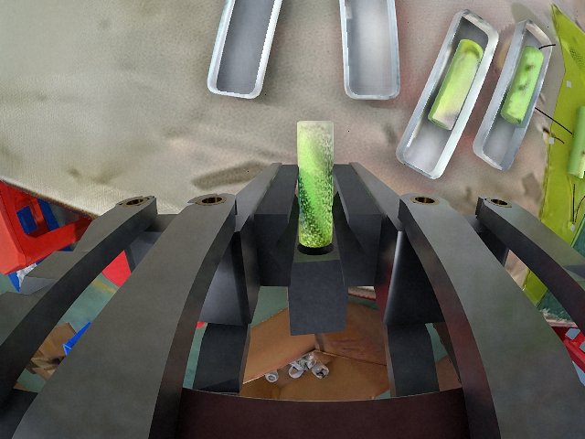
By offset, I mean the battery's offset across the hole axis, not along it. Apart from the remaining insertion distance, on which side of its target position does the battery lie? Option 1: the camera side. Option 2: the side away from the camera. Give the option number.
1
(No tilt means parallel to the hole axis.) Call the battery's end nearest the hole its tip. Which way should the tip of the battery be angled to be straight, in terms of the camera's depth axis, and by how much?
Away from the camera, 3°
